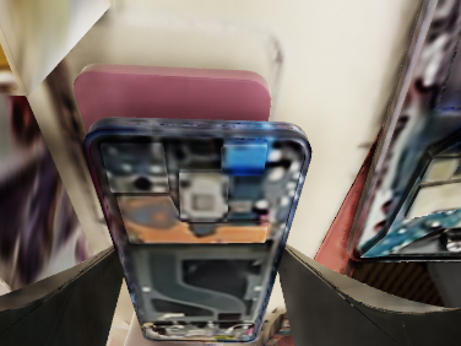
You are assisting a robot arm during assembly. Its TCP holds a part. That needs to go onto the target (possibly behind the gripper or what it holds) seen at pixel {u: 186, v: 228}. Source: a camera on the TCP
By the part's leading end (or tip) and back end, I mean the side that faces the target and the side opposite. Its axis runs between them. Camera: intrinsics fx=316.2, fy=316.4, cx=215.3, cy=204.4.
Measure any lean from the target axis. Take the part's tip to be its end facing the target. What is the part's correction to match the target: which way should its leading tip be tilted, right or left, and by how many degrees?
Right, 4 degrees

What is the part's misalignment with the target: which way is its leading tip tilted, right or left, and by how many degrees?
Left, 4 degrees

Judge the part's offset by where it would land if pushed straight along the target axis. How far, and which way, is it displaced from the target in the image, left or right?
9 mm right

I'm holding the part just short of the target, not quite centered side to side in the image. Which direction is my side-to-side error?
Rightward.

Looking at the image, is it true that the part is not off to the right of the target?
No

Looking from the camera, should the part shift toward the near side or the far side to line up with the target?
Near side

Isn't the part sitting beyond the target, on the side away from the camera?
Yes

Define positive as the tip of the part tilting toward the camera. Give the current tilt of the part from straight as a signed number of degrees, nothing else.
-3

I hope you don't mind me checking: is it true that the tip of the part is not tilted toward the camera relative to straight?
Yes
